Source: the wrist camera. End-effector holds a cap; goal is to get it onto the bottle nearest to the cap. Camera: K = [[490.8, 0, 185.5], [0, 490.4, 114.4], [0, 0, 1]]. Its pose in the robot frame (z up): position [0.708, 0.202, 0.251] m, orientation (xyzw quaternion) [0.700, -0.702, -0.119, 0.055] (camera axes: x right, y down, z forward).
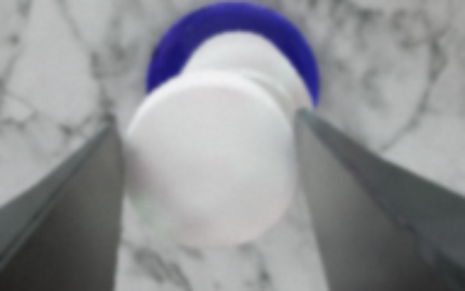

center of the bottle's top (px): (239, 139)
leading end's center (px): (209, 150)
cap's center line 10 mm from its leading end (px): (210, 164)
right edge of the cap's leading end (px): (292, 152)
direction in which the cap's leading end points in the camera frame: [0.02, -0.31, 0.95]
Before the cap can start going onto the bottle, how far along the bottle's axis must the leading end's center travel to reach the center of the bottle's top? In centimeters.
Unclear at this size: about 1.00 to 2.60 cm. A closer look would settle it.
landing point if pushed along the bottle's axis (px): (212, 134)
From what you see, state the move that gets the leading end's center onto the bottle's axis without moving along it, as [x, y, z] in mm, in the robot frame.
[-1.5, -8.5, 0.0]
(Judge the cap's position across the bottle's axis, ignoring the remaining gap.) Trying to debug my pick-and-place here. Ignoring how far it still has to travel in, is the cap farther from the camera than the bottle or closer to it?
Closer
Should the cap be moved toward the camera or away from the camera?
away from the camera
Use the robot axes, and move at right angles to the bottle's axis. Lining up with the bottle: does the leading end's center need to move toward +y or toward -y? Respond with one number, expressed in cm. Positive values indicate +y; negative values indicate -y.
-0.85
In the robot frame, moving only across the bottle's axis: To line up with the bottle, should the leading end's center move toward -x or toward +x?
-x
